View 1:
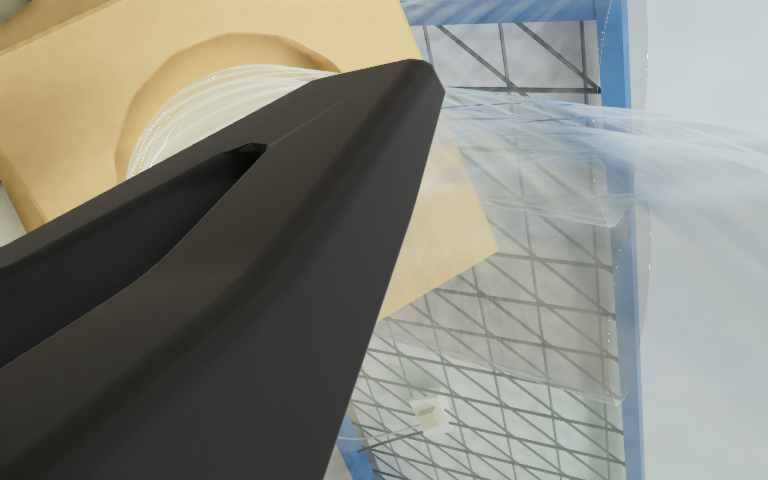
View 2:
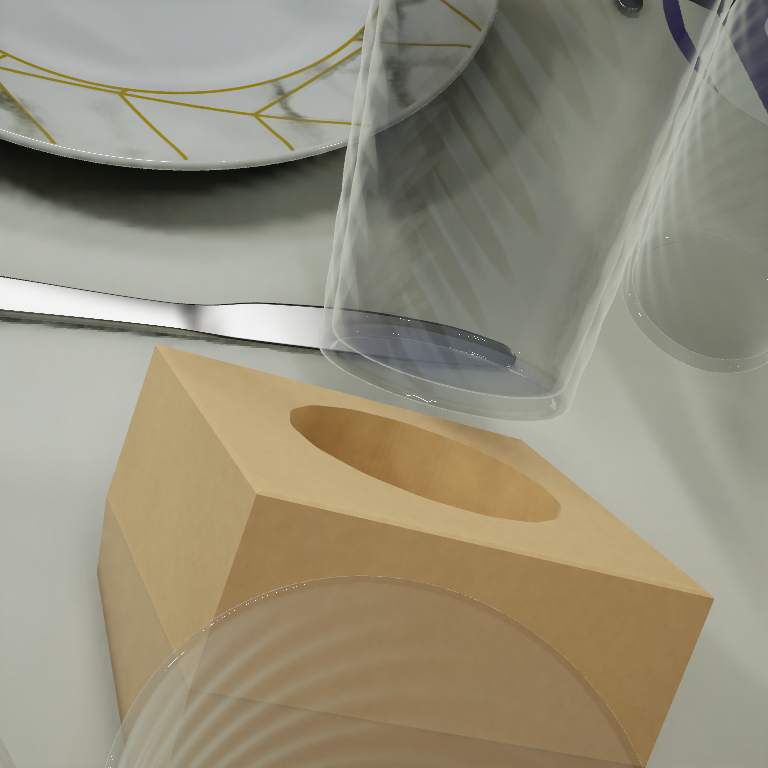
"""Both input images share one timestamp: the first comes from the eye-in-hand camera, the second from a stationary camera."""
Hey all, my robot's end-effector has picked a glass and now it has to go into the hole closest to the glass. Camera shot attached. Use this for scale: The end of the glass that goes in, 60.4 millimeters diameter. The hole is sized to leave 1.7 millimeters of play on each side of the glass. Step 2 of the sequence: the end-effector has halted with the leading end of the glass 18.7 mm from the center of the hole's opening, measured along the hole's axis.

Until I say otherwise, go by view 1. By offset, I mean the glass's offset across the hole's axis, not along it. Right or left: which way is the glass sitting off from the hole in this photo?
left

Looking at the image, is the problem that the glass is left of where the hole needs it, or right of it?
It's left of it.
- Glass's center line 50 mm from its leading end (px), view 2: [502, 155]
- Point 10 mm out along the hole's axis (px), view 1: [261, 175]
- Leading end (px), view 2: [442, 376]
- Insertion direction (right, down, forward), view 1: [-0.34, -0.25, 0.91]
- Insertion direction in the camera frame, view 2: [-0.33, 0.93, 0.18]
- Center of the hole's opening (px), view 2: [425, 460]

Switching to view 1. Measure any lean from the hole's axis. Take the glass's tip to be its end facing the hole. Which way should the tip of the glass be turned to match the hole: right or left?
Right

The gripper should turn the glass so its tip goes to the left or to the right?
So the tip goes to the right.
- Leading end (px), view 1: [259, 195]
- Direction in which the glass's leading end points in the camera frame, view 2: [-0.24, 0.94, 0.25]

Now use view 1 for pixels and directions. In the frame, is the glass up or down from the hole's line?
It's down from the line in the frame.

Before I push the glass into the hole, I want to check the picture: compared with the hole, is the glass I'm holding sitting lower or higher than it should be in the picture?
lower
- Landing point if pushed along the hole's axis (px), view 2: [414, 454]
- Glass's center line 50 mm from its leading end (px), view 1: [339, 279]
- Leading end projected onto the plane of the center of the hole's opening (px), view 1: [245, 179]
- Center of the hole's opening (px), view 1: [253, 168]
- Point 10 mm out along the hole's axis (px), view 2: [441, 419]

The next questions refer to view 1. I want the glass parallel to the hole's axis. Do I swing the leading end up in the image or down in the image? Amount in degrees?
Down, 5 degrees

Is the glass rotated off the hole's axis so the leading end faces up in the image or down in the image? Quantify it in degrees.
Up, 5 degrees

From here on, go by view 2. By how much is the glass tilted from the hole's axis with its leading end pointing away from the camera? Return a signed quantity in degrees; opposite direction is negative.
4
